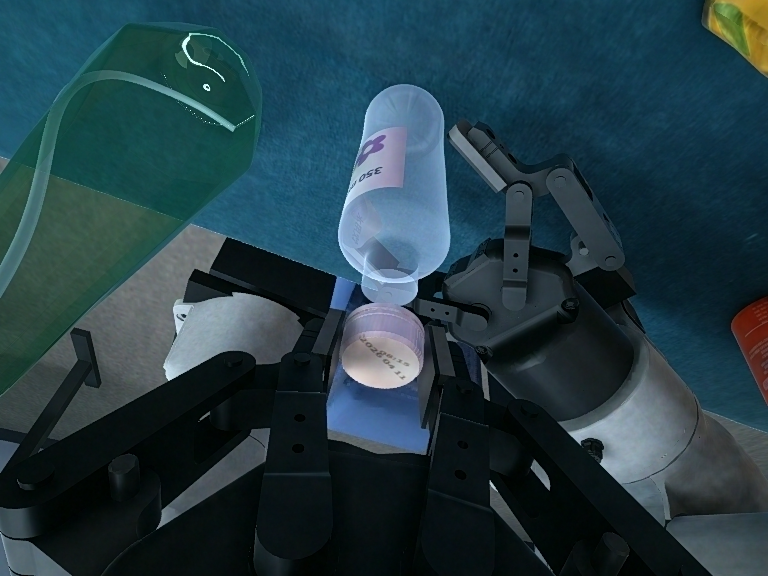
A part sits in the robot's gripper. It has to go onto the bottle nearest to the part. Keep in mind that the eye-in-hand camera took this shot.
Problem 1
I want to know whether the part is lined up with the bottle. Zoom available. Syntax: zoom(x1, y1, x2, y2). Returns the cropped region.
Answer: zoom(280, 220, 470, 410)
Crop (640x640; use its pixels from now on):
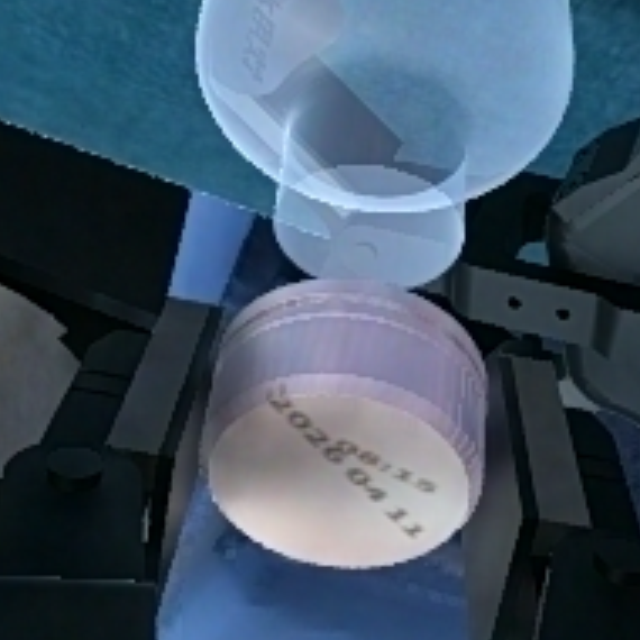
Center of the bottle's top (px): [368, 231]
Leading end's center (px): [350, 378]
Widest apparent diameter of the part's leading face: 271 px
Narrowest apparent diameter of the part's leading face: 189 px
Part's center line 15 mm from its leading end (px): [337, 473]
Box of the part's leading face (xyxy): [216, 276, 486, 468]
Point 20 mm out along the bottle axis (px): [354, 354]
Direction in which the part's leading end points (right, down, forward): [0.10, -0.63, 0.77]
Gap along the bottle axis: 22 mm
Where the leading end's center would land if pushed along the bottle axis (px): [366, 239]

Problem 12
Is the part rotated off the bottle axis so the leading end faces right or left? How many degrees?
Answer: Right, 1 degree

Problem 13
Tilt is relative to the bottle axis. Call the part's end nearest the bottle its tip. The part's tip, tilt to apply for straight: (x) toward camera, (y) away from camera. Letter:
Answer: x

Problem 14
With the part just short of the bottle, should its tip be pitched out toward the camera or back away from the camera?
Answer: Out toward the camera

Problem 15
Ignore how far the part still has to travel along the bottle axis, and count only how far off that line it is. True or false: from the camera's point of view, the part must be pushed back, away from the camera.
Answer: False

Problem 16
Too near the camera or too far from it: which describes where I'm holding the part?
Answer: Too far from it.

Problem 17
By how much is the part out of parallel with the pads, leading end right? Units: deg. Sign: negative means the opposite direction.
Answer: 0
